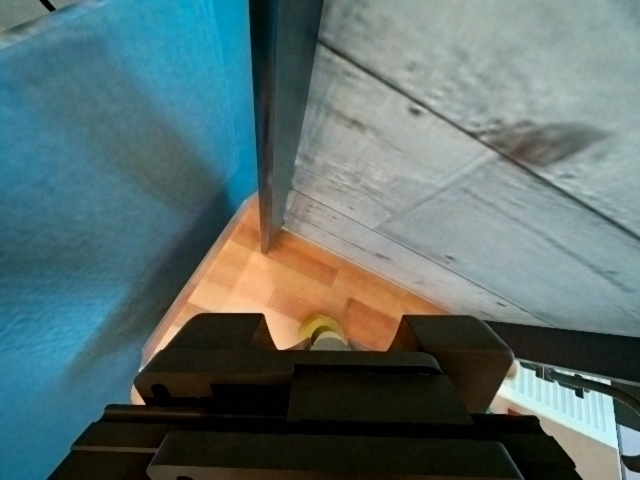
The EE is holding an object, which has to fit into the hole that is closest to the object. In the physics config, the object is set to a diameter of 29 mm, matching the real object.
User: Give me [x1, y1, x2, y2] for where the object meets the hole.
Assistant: [270, 280, 370, 380]
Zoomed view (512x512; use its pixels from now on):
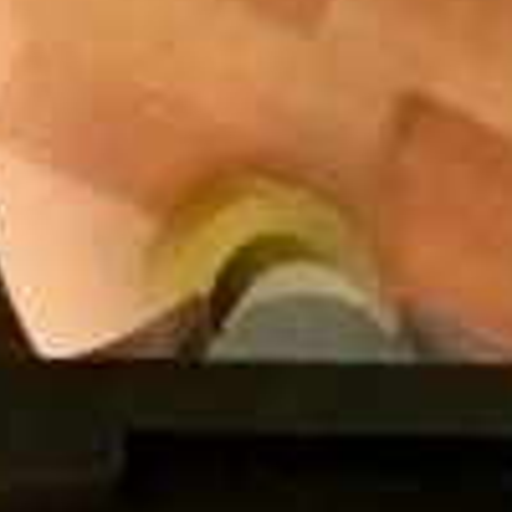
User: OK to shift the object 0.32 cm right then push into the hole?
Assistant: No. Tilt the object's back end 16 degrees right and 7 degrees down in the image, pivoting on its leading end. Then make that move, and push it straight in.
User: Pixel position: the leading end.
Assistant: (302, 344)
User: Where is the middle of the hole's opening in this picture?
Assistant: (277, 309)
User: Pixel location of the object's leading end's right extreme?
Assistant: (376, 341)
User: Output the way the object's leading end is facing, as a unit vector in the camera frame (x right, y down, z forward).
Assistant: [0.04, 0.39, 0.92]
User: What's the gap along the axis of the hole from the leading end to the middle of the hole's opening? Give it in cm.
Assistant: Unclear at this size: roughly 2.10 to 4.70 cm. A closer look would settle it.
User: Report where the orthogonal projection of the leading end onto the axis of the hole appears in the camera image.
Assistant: (317, 342)
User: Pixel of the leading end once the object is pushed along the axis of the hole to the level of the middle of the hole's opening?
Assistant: (263, 310)
